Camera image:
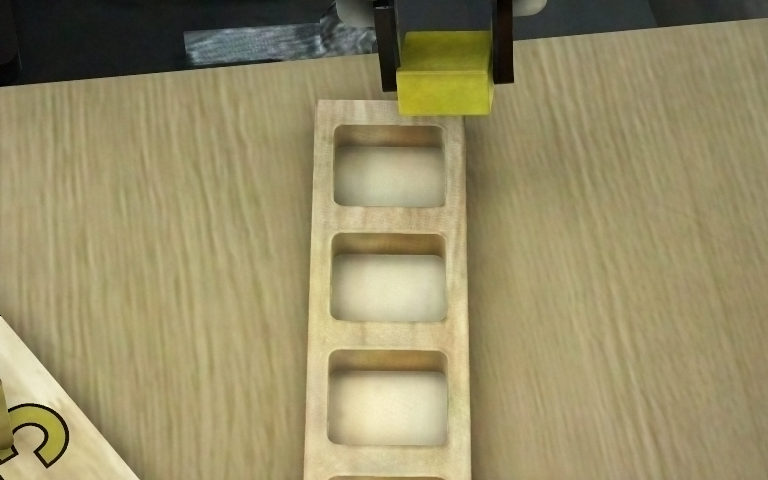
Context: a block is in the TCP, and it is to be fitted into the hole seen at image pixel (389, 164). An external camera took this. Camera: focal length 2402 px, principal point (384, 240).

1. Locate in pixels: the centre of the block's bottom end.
(448, 95)
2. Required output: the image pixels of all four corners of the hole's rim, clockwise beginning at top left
(334, 123), (445, 125), (445, 207), (331, 205)
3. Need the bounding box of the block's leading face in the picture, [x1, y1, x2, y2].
[398, 73, 497, 116]
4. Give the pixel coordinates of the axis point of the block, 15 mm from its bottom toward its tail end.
(446, 56)
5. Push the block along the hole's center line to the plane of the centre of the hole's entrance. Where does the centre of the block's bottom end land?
(447, 148)
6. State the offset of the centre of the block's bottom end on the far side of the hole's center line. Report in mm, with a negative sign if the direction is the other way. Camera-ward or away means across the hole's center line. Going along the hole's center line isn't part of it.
+8.3
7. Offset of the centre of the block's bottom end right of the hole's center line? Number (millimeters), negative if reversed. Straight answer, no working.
+20.4
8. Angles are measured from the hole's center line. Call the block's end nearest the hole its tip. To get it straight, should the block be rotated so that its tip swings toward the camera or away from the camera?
Away from the camera
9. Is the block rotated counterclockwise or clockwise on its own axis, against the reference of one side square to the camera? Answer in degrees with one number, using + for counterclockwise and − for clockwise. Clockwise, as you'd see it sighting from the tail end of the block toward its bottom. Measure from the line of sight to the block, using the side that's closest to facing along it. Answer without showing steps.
-7.8
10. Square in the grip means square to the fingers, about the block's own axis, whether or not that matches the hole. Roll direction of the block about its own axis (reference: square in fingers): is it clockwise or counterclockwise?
Clockwise
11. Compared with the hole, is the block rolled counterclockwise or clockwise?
Clockwise
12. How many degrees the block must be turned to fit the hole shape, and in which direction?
5.5° counterclockwise
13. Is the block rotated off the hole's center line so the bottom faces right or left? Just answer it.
Right
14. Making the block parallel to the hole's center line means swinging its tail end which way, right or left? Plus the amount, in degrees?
Right, 4.9 deg
